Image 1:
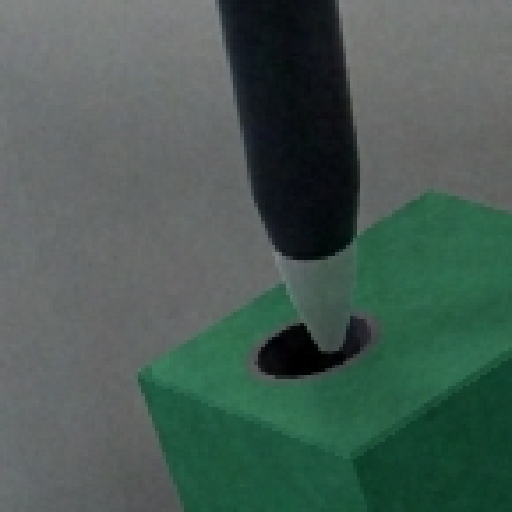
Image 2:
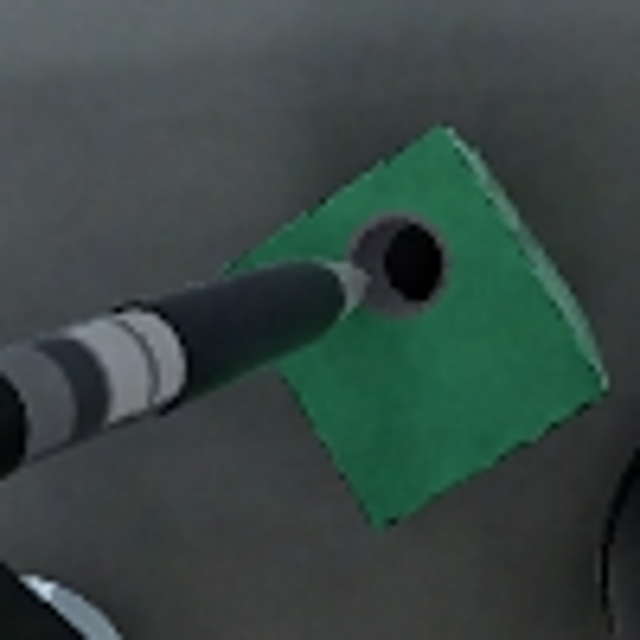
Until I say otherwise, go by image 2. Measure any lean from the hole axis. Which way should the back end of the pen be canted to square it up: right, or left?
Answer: It should be canted right.
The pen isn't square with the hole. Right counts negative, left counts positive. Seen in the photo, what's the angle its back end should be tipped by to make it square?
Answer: -14°
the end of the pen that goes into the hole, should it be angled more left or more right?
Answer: left
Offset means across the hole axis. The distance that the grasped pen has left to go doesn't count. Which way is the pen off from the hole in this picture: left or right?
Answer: left
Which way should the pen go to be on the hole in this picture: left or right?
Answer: right
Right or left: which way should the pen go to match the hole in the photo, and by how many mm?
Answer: Right, 5 mm
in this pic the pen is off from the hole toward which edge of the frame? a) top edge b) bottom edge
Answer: b
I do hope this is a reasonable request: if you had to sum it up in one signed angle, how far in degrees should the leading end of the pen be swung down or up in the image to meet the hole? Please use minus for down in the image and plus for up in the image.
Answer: -7°
